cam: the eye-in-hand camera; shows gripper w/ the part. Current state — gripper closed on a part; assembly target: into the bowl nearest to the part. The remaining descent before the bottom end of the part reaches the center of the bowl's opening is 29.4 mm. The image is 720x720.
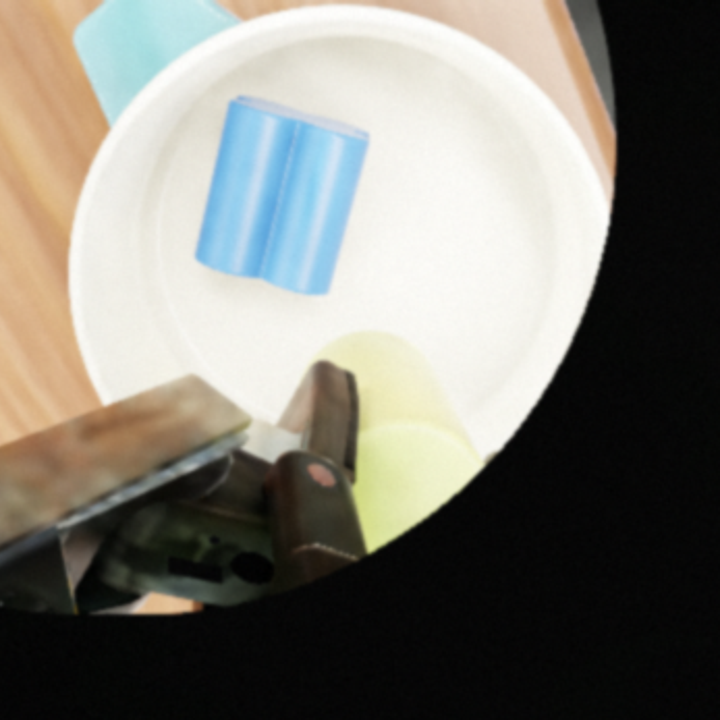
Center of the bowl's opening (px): [344, 299]
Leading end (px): [368, 399]
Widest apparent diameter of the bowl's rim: 527 px
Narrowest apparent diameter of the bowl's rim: 515 px
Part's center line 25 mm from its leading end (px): [381, 440]
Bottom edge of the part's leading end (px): [369, 466]
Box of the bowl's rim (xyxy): [80, 20, 607, 537]
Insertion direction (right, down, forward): [-0.02, -0.35, 0.94]
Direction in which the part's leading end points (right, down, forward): [-0.11, -0.34, 0.93]
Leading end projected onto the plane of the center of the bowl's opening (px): [368, 360]
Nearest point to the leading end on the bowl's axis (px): [341, 332]
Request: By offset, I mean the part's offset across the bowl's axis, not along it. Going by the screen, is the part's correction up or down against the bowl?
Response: The correction is up on the screen.
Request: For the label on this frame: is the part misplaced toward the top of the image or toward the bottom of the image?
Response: Bottom
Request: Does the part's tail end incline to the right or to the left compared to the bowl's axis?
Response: Right
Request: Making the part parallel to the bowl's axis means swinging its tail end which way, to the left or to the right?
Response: Left
